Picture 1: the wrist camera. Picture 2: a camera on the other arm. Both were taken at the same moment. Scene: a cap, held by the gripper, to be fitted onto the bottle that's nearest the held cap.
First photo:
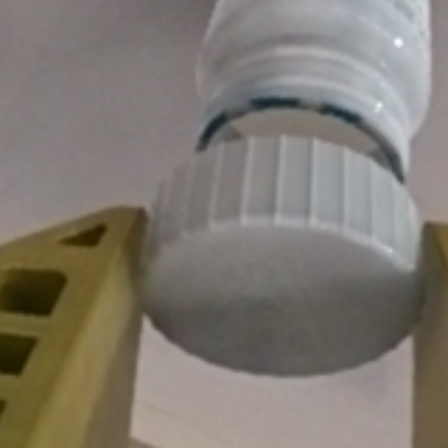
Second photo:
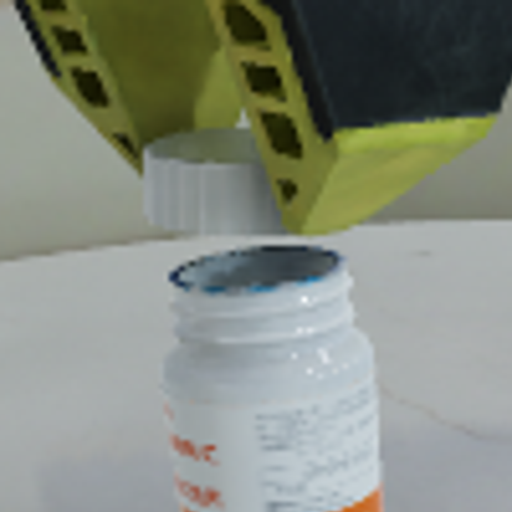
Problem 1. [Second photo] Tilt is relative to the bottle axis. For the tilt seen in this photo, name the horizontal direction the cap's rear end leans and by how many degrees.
Right, 5.7°
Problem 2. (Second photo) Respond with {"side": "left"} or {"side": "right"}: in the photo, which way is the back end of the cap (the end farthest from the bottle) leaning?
{"side": "right"}
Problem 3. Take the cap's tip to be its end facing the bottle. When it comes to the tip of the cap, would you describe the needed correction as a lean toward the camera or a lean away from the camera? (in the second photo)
Toward
